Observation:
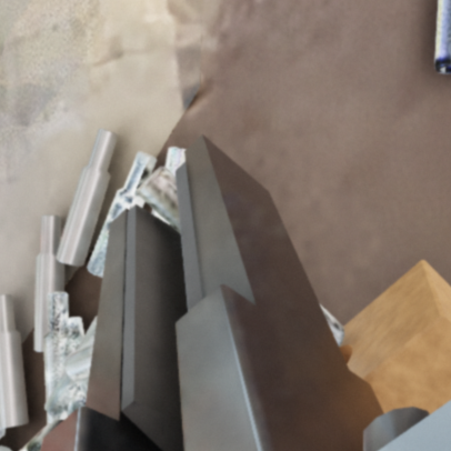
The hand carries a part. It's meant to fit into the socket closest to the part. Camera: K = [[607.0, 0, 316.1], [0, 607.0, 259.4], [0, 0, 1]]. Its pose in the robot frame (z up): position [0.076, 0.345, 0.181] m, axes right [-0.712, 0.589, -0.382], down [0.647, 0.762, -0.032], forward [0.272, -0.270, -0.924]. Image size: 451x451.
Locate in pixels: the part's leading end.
(327, 346)

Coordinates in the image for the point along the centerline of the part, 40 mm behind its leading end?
(158, 187)

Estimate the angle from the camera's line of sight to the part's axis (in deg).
66 deg

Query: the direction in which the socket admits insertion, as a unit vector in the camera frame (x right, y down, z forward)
[0.70, 0.68, 0.21]

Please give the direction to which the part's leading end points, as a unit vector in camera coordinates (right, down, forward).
[0.67, 0.67, 0.31]

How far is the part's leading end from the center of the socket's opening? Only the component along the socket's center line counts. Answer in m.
0.0012 m

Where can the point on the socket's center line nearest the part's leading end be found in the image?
(327, 362)

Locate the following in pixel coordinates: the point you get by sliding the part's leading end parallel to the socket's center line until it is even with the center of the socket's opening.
(332, 350)

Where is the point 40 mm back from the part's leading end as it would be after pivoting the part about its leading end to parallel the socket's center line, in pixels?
(158, 187)

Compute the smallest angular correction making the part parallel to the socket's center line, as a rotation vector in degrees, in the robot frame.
[5, 1, 2]

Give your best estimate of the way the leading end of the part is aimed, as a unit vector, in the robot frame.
[0.04, 0.82, -0.56]

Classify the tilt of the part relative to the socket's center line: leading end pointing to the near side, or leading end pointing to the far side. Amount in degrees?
Far side, 6 deg

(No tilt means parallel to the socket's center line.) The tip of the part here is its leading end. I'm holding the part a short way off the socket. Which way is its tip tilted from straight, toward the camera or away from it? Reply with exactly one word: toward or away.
away

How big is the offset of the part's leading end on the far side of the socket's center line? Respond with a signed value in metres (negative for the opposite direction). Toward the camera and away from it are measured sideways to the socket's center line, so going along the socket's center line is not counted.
0.0055

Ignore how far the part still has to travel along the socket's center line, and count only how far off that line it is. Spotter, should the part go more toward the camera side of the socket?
Yes

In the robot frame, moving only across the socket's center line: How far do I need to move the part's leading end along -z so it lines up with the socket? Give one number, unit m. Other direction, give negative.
-0.0051

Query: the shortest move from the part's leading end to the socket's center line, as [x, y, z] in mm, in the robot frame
[-0.1, 2.9, 5.1]
